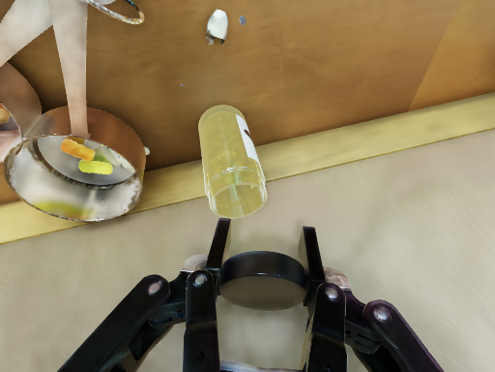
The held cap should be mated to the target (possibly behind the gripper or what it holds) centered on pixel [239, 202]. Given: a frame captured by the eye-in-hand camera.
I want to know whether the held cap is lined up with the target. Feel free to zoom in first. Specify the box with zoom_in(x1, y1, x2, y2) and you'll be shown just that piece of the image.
zoom_in(170, 140, 340, 310)
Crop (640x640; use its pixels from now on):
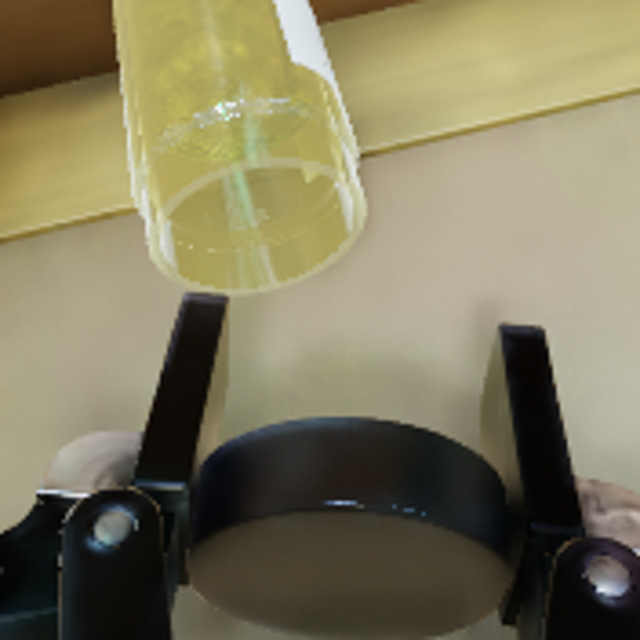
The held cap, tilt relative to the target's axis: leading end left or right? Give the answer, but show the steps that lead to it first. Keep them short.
Leading end at (348, 498)
10 mm back along its center line: (347, 569)
If it were straight, that would be at (366, 571)
The difference has a component of 17.9 px left
At about 7.41 px/mm, that's 17.9 / 7.41 = 2.4 mm
Its back end leans asin(2.4 / 10) = 14° that way, so its leading end points right
So: Right
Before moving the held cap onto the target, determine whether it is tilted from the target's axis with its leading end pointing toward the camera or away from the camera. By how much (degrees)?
8° away
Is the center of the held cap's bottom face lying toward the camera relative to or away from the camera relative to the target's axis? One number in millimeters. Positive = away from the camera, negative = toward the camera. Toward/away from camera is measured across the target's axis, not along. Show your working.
Leading end at (348, 498), target at (259, 232)
Gap along the axis ≈ 47.5 mm
Pushed straight on, it lands at (284, 233)
Its miss has a component of 7.1 px away from the camera
Scale that way ≈ 3.35 px/mm
Offset = 7.1 / 3.35 = 2.1 mm
So: +2.1
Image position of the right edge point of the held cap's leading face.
(506, 496)
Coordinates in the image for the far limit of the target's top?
(273, 290)
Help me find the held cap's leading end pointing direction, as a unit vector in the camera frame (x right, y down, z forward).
[0.06, -0.69, 0.72]
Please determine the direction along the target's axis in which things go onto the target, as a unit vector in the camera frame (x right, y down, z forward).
[-0.20, -0.75, 0.63]
